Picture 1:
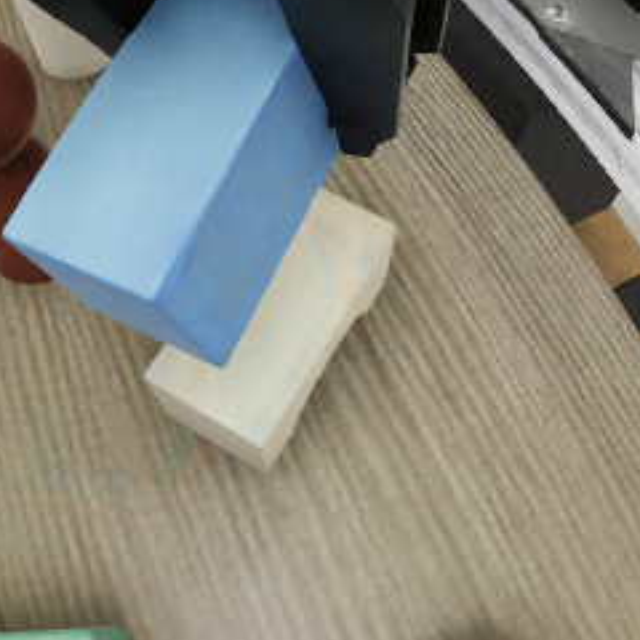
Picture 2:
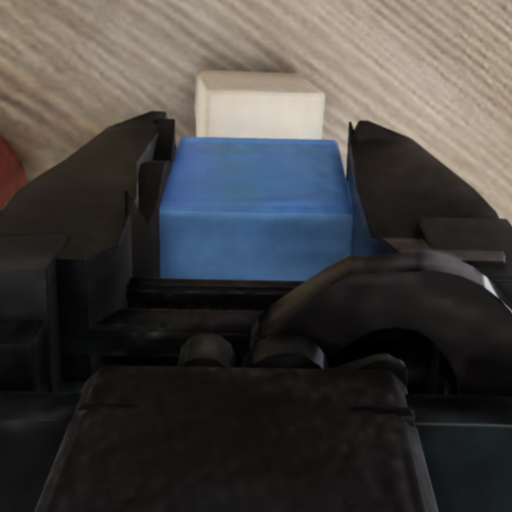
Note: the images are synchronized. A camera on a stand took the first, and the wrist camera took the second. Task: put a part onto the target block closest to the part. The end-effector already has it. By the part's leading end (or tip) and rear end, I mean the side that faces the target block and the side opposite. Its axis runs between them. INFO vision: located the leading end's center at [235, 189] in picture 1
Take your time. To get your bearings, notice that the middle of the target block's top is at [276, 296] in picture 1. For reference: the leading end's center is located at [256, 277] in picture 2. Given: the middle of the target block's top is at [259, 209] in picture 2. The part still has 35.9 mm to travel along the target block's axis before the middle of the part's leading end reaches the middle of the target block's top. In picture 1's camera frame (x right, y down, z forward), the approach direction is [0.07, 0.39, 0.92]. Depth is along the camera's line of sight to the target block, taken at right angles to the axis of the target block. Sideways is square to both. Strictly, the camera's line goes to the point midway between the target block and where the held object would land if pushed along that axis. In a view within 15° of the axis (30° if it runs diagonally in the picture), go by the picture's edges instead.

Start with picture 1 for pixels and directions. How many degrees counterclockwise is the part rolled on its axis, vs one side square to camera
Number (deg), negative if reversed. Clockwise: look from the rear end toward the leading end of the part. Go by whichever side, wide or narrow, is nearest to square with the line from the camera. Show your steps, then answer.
Across its leading end, its midline runs from [152, 338] to [308, 64]
Square to the camera, that would run from [94, 278] to [379, 104]
So it's rolled about 35° counterclockwise
Answer: 35
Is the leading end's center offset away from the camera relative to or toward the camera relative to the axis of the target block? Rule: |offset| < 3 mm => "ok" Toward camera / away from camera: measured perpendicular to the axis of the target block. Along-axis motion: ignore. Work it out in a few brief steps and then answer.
Picture 1: leading end at [235, 189], target block at [276, 296]
Picture 2: leading end at [256, 277], target block at [259, 209]
Let g be the gap along the axis, d the offset away from picture 1's camera, and s the offset to the right in picture 1
s ≈ -5.6 mm
In picture 1 it looks 18.8 mm out along the axis: 0.42 g + 0.91 d + 0.04 s = 18.8
In picture 2 it looks 11.1 mm out along the axis: 0.39 g - 0.91 d - 0.14 s = 11.1
Solving: g = 36.2 mm, d = 4.2 mm
Answer: Away
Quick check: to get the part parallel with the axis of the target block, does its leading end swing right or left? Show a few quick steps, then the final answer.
Leading end at [235, 189]
20 mm back along its center line: [193, 121]
If it were straight, that would be at [224, 114]
The difference has a component of 32.1 px left
At about 6.75 px/mm, that's 32.1 / 6.75 = 4.8 mm
Its rear end leans asin(4.8 / 20) = 14° that way, so its leading end points right
Answer: Left
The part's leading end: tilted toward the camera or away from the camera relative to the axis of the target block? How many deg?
0°
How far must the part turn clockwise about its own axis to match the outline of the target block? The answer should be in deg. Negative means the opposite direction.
3
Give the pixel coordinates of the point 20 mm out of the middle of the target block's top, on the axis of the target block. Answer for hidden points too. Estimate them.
[273, 251]
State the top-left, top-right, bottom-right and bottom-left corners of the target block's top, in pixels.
[287, 168], [401, 223], [261, 450], [139, 375]
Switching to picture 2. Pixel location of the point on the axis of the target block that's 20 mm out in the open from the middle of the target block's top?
[275, 242]
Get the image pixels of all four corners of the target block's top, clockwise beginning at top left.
[205, 88], [327, 91], [309, 322], [192, 327]
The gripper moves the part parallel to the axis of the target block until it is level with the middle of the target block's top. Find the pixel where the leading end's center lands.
[231, 210]
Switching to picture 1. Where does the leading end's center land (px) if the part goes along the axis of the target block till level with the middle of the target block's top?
[248, 281]
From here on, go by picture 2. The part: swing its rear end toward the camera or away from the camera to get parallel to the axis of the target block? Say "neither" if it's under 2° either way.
Toward
